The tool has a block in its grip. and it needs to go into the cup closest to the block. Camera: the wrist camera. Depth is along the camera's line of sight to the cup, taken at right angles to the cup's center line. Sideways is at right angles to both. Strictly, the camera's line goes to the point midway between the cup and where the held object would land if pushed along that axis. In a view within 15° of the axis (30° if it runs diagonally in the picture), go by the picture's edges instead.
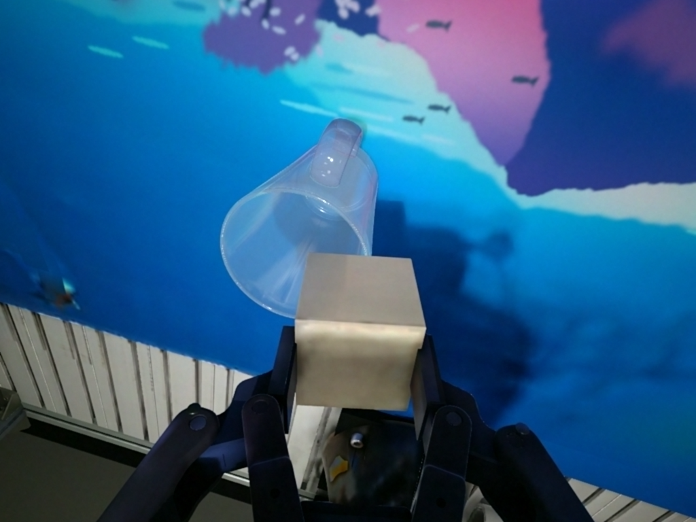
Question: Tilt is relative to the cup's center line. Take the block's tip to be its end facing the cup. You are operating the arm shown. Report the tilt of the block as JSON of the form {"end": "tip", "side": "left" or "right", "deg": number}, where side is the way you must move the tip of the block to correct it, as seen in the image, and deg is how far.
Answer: {"end": "tip", "side": "right", "deg": 9.3}
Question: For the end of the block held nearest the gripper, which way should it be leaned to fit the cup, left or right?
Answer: left
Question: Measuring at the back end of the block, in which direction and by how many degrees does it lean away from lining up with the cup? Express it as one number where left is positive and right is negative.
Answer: -9.3°
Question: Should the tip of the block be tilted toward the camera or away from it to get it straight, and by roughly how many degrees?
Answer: Toward the camera, 3.5°
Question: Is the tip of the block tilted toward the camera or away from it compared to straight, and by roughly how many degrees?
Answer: Away from the camera, 3.5°
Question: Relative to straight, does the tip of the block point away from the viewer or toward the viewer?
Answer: away
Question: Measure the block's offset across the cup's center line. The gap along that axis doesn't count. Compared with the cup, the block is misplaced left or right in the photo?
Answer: Right
